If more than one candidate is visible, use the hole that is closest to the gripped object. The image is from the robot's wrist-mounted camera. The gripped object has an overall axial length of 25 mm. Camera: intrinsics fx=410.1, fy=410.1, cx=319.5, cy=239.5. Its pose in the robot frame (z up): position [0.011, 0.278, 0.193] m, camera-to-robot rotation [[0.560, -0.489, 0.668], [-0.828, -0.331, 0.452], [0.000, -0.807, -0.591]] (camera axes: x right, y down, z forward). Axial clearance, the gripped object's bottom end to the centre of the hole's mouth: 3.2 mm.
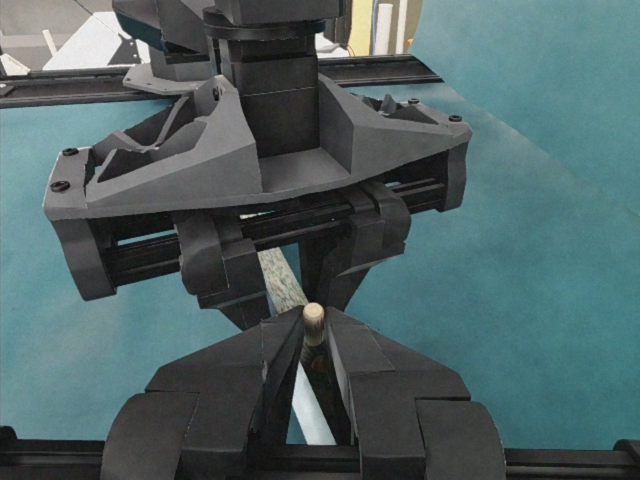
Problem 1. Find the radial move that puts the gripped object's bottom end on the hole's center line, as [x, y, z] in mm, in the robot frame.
[-6.2, -8.1, 0.0]
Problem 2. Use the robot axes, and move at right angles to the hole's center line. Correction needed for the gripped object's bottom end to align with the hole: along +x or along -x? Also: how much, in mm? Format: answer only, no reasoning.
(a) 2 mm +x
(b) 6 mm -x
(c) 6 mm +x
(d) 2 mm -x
b
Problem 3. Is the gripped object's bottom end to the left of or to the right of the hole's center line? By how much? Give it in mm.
3 mm left
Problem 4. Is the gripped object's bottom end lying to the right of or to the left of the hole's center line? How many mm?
3 mm left
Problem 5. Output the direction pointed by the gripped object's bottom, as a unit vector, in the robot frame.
[0.19, 0.14, -0.97]
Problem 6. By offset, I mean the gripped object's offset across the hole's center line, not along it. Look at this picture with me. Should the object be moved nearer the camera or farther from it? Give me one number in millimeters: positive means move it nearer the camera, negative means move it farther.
+10 mm
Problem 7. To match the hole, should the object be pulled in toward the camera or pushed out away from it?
Pulled in
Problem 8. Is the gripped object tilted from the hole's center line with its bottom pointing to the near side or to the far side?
Far side
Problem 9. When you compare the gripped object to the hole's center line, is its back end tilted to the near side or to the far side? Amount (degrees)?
14° to the near side
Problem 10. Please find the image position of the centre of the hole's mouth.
(321, 363)
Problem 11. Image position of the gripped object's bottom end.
(313, 339)
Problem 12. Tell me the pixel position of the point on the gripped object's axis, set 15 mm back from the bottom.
(313, 322)
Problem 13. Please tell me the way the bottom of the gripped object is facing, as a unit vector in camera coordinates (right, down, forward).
[-0.01, 0.64, 0.76]
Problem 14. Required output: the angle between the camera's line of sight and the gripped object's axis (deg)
27
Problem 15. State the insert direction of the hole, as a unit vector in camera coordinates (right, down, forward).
[0.00, 0.81, 0.59]
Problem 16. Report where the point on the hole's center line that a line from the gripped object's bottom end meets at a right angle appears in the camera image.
(321, 358)
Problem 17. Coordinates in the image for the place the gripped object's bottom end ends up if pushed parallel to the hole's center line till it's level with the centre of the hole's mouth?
(313, 344)
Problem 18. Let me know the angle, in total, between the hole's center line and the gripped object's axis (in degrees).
14
